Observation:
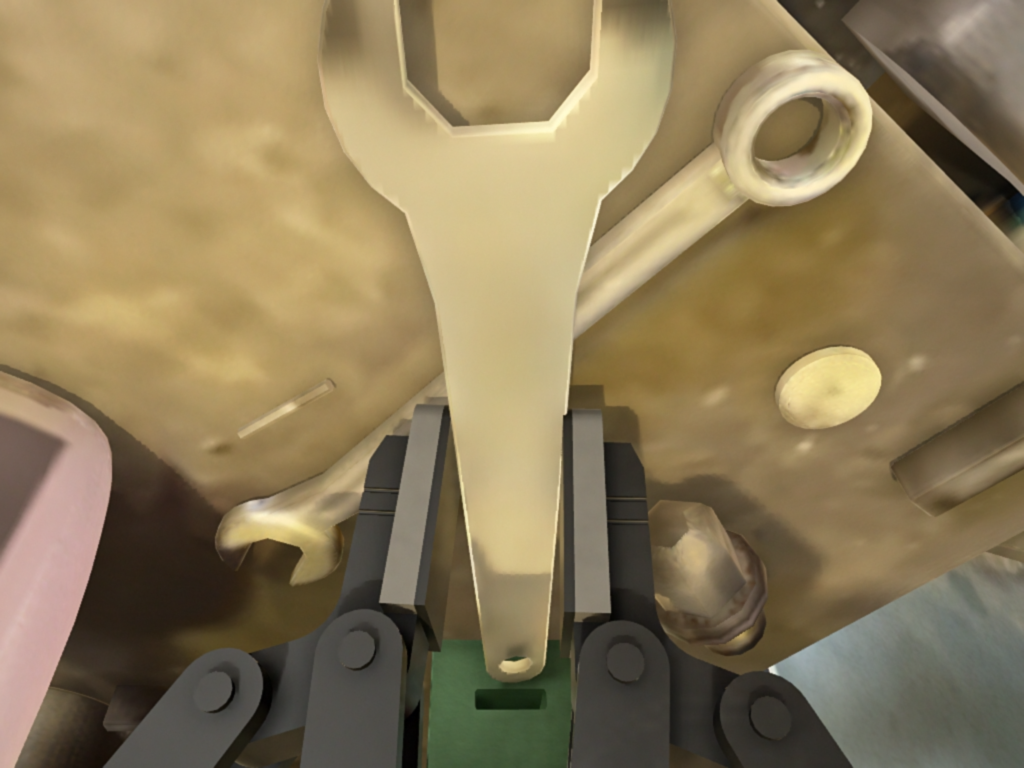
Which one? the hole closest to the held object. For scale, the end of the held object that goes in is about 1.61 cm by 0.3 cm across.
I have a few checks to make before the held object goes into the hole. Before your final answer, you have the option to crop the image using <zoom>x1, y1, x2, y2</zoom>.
<zoom>400, 560, 580, 740</zoom>
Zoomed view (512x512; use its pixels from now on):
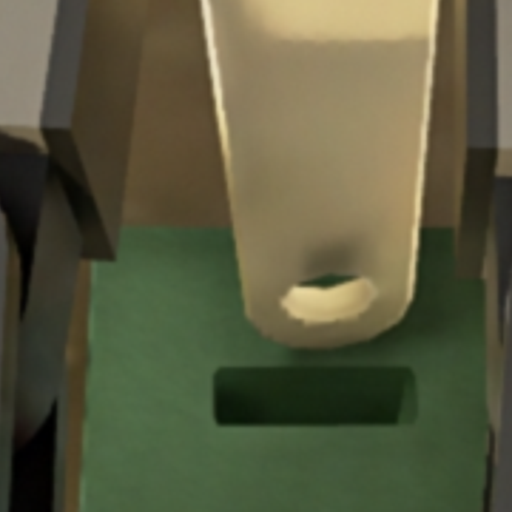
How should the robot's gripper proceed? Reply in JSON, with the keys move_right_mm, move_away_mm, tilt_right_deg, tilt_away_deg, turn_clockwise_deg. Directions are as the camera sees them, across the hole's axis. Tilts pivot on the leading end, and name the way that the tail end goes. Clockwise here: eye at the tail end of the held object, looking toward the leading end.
{"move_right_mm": -0.5, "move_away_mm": -5.1, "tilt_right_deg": 4, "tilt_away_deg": 0, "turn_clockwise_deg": 4}
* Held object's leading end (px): (329, 335)
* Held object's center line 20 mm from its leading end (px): (326, 223)
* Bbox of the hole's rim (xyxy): [212, 366, 419, 426]
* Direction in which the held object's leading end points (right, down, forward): [0.02, 0.75, 0.67]
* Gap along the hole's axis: 1.3 mm
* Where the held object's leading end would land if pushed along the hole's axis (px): (328, 341)
